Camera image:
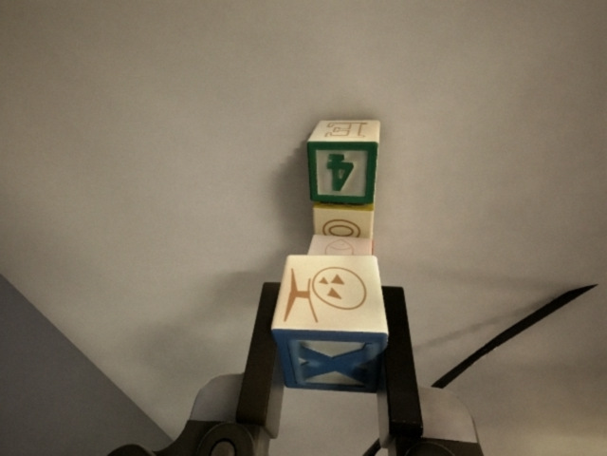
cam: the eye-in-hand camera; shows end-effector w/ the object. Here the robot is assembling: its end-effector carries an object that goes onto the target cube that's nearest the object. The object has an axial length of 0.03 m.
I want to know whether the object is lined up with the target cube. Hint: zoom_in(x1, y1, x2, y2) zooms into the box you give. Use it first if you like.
zoom_in(180, 140, 460, 420)
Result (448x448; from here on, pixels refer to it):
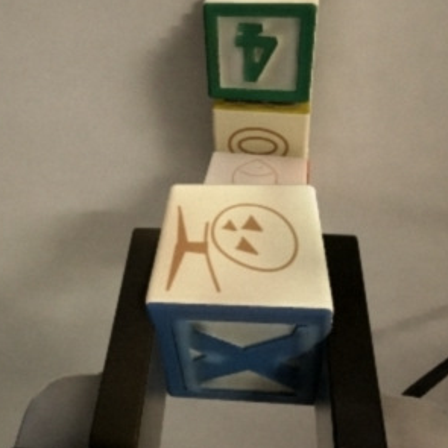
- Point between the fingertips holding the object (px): [242, 255]

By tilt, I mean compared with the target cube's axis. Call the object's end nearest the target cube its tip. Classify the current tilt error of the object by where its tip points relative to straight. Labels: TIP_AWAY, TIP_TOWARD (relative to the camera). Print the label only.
TIP_AWAY

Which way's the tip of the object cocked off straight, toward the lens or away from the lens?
Away

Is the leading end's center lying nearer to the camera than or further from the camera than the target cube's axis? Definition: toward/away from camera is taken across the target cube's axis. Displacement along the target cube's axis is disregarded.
Nearer

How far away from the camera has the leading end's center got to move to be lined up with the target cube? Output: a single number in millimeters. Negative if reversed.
+5
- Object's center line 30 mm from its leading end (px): [238, 358]
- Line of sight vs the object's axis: 45.6 degrees
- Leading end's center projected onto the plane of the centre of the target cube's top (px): [265, 119]
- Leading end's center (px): [243, 232]

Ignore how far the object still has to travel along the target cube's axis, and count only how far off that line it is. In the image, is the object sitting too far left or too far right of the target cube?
Right

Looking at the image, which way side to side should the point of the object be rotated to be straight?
Right

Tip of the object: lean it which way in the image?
Right
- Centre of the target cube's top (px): [259, 132]
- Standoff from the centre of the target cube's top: 47 mm
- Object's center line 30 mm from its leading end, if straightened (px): [220, 357]
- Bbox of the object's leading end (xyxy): [170, 181, 315, 277]
